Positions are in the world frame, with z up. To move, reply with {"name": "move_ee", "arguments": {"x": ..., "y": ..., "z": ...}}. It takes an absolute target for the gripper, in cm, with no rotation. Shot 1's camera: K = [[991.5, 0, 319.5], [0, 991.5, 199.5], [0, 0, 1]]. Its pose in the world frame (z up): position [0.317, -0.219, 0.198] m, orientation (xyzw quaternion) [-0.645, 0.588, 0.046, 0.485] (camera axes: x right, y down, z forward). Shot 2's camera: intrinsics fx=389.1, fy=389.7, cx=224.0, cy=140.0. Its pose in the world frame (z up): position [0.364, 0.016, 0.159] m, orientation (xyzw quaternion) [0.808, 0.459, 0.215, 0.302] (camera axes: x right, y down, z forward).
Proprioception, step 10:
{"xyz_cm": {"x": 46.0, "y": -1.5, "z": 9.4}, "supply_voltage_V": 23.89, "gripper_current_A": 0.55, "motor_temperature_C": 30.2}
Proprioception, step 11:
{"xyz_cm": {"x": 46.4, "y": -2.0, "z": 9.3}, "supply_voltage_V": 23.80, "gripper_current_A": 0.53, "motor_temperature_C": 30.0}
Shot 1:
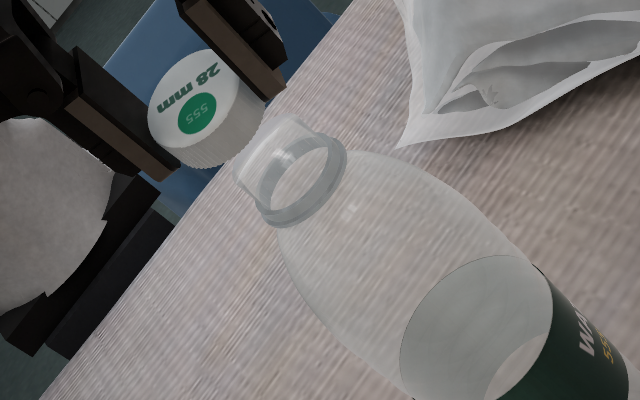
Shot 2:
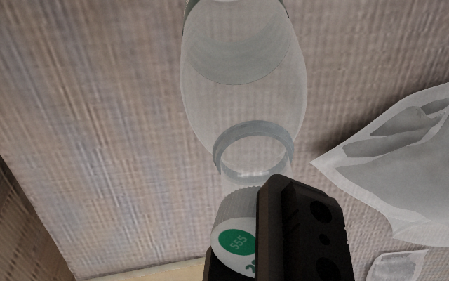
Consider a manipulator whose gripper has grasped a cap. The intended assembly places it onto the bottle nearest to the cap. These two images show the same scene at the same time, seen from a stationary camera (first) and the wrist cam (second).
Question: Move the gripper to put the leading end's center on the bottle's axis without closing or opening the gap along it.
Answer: {"name": "move_ee", "arguments": {"x": 46.6, "y": -2.1, "z": 9.3}}

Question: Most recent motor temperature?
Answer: 30.0 C

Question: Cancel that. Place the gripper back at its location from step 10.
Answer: {"name": "move_ee", "arguments": {"x": 46.0, "y": -1.5, "z": 9.4}}
